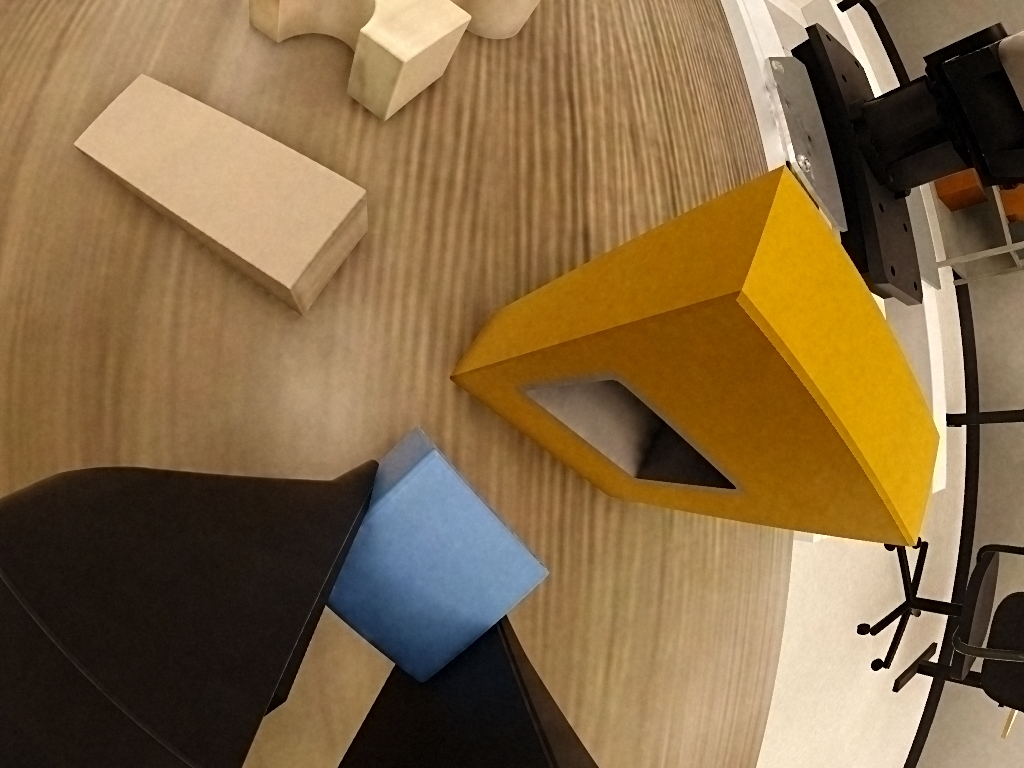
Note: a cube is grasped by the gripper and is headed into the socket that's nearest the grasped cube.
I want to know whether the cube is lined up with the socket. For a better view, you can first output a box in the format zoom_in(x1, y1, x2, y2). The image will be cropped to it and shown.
zoom_in(270, 90, 850, 670)
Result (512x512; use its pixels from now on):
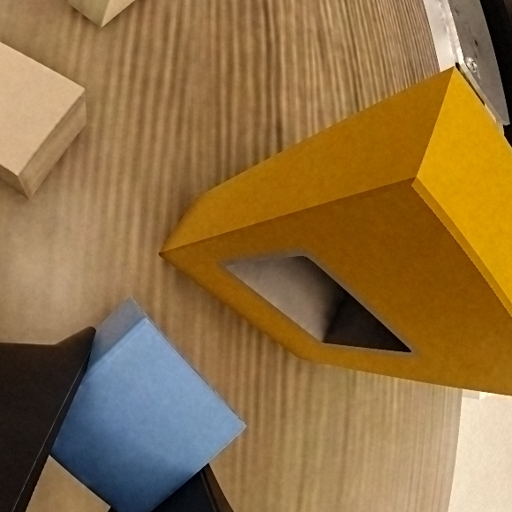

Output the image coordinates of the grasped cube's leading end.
(184, 357)

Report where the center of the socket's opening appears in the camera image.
(315, 308)

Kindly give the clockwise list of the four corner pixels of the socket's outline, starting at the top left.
(222, 266), (304, 254), (415, 354), (321, 342)

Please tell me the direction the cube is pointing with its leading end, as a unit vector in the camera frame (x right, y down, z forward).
[0.74, -0.65, 0.19]

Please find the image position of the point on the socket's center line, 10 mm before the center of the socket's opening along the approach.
(294, 347)

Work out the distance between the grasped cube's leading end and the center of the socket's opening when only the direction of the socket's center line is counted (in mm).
24

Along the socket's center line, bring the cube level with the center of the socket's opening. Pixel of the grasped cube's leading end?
(241, 263)

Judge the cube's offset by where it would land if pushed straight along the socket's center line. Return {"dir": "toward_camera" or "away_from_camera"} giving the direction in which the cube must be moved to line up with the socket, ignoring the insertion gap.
{"dir": "away_from_camera"}

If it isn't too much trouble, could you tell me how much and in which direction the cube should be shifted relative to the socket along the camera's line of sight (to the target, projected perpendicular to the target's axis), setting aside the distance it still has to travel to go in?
2 mm away from the camera

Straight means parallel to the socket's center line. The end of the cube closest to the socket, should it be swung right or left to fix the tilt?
It should be swung left.

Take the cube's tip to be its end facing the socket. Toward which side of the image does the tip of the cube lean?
Right

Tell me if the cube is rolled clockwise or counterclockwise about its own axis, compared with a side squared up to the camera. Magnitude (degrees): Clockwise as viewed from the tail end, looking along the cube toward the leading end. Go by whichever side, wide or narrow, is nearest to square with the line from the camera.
19° clockwise

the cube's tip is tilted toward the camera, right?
yes

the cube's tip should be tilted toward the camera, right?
no

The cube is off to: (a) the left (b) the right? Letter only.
a

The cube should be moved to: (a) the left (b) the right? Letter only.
b
